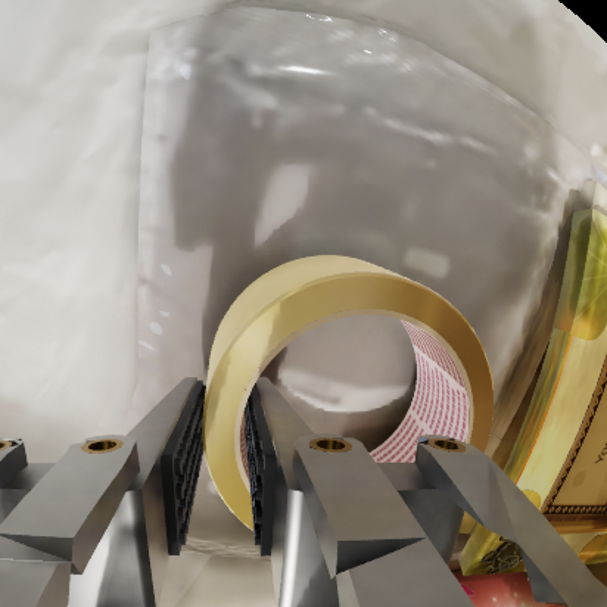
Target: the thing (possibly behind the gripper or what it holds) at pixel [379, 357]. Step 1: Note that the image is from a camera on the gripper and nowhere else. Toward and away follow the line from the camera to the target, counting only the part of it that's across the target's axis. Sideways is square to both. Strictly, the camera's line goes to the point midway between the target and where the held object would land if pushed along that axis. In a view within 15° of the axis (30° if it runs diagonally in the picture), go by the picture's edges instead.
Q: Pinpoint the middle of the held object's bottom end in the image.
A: [332, 382]

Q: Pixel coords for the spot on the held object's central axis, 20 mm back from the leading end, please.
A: [345, 404]

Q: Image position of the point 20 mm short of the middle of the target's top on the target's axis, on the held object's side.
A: [399, 377]

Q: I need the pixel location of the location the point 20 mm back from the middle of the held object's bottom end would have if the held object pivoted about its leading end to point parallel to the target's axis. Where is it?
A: [348, 406]

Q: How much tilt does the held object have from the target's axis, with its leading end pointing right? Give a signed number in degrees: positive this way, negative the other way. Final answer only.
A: 0

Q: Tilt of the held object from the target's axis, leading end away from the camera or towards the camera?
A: Away

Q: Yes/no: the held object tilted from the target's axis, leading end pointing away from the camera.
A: Yes

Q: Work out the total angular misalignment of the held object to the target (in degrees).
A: 5
